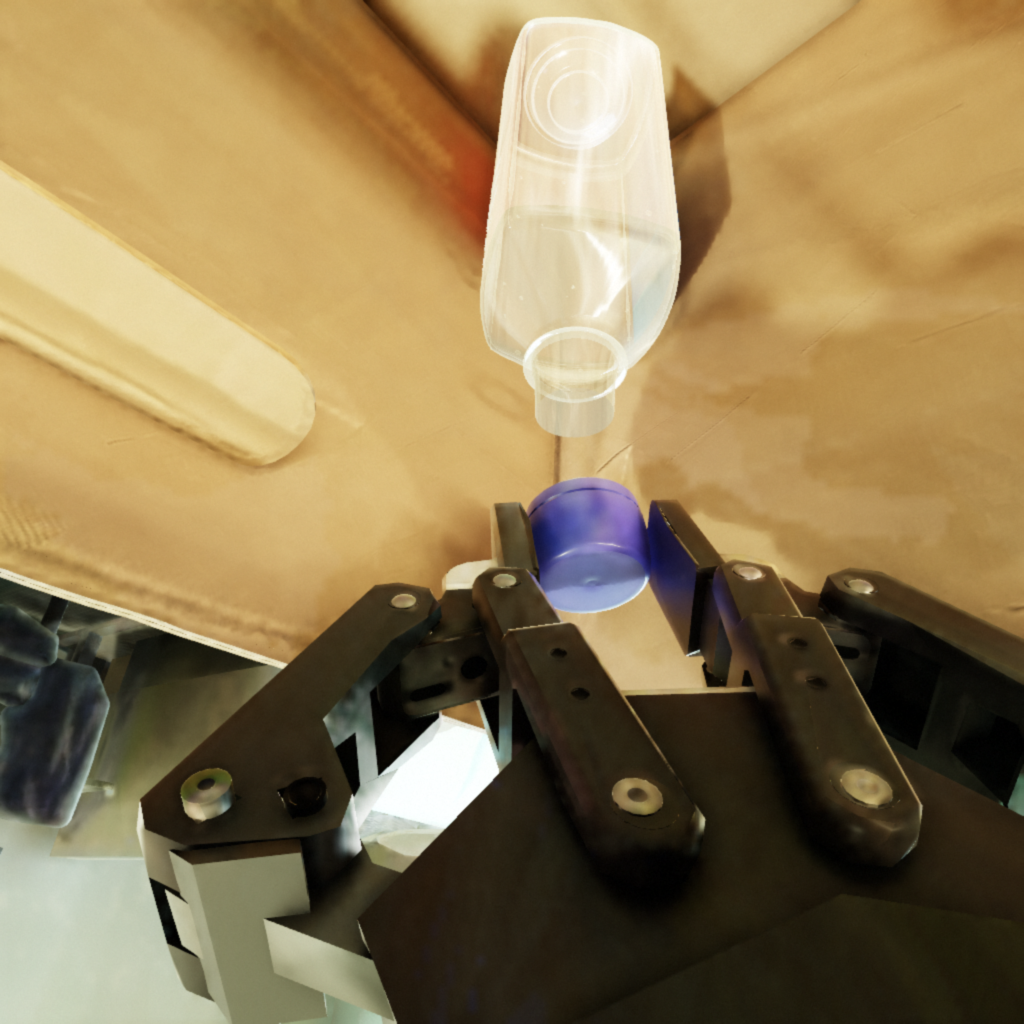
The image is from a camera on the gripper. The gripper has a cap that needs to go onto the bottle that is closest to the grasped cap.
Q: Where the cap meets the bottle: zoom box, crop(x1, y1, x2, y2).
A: crop(450, 290, 780, 620)
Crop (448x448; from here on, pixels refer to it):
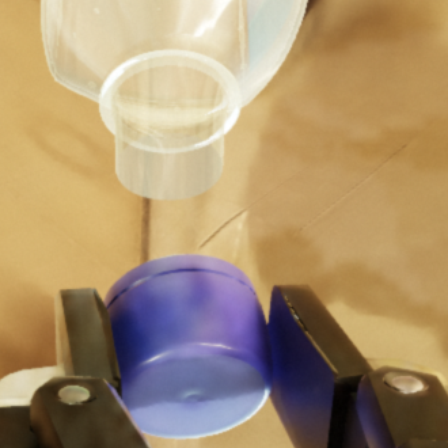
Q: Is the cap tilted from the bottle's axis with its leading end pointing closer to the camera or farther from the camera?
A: farther
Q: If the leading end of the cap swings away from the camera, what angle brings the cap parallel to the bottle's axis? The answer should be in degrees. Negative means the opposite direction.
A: -9.2
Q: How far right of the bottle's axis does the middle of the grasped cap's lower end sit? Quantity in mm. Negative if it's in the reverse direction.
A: 2.0
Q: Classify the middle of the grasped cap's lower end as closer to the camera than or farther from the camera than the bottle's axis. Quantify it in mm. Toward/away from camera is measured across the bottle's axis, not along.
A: 3.9 mm closer
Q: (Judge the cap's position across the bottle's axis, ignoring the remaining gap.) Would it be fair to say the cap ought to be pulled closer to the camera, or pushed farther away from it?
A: pushed
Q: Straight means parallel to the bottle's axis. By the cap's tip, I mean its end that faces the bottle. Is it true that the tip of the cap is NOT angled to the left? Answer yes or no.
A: no
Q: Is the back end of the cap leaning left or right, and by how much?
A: Right, 7.2°
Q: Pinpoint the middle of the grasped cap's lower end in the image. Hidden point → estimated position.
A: [177, 305]
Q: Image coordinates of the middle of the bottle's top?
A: [168, 168]
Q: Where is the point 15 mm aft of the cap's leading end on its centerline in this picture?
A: [188, 368]
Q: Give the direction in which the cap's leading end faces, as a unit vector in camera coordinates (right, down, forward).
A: [-0.06, -0.75, 0.66]
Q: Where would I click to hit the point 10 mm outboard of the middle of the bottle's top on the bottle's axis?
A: [168, 205]
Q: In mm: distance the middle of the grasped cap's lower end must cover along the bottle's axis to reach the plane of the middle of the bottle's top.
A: 36.9 mm
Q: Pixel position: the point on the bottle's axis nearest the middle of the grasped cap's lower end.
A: [167, 315]
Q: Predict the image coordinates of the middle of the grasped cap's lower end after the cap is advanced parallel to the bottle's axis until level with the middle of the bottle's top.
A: [178, 157]
